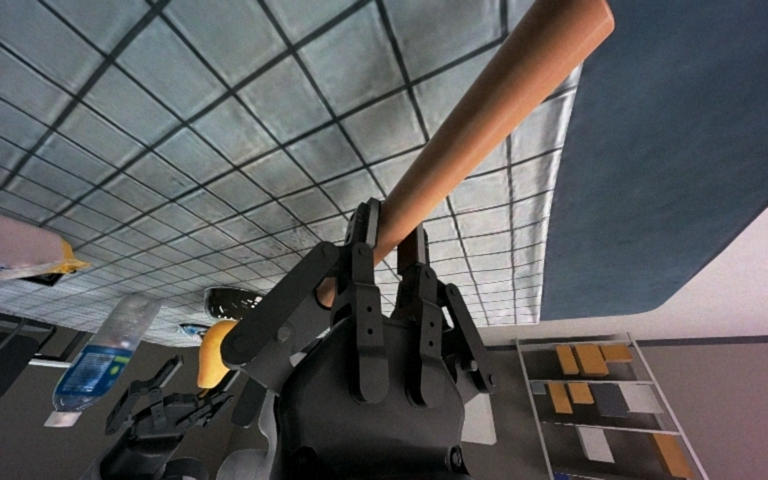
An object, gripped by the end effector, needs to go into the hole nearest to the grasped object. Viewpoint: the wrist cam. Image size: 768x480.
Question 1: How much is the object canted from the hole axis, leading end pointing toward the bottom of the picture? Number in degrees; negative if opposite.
+5

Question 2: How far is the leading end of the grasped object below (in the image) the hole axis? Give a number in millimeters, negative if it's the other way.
-0.2
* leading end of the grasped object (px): [329, 294]
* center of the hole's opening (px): [329, 295]
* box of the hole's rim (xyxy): [314, 281, 342, 310]
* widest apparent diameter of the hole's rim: 29 px
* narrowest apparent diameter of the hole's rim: 27 px
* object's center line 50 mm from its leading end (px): [349, 272]
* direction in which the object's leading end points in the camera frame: [-0.50, 0.55, 0.67]
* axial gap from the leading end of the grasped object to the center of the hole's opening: 3.0 mm
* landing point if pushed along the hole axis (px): [328, 295]
